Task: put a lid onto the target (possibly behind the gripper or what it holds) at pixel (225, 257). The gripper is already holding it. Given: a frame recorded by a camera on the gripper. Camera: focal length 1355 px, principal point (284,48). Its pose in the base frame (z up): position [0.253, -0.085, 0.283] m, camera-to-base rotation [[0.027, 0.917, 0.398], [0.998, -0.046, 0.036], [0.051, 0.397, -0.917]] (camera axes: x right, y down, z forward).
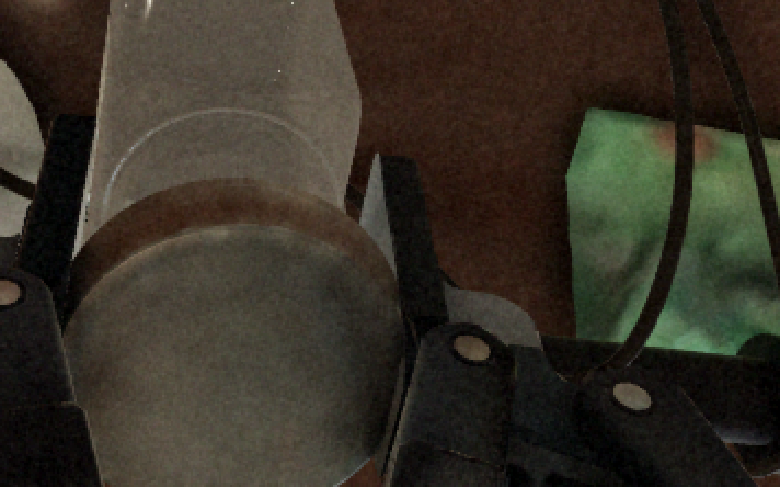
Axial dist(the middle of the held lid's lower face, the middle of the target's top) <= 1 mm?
No

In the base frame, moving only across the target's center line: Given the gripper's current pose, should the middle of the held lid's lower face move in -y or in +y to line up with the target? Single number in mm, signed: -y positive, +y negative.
0.4

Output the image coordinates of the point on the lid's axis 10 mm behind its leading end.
(230,378)

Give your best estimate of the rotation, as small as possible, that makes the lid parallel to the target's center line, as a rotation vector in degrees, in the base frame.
[0, 0, 0]

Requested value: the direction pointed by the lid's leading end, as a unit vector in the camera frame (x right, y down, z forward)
[-0.06, -0.40, 0.91]

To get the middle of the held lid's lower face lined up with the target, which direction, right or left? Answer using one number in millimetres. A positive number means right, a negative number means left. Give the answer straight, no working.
-0.2

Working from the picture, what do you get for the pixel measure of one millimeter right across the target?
6.6

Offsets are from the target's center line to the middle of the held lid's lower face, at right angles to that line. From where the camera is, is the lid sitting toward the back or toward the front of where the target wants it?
front

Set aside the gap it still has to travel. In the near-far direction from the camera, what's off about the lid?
It's too near the camera.

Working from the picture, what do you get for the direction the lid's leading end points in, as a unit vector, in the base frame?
[0.00, -0.01, -1.00]

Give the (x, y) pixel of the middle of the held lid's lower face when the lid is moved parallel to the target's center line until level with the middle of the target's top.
(225,213)

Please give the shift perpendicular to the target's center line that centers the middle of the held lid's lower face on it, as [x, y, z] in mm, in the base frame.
[7.7, -0.4, 0.0]

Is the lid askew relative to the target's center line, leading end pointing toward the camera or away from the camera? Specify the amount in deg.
0°

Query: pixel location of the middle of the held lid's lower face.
(228,330)

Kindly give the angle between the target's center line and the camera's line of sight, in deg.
32°

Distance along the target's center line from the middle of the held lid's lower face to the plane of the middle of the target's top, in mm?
29.6 mm
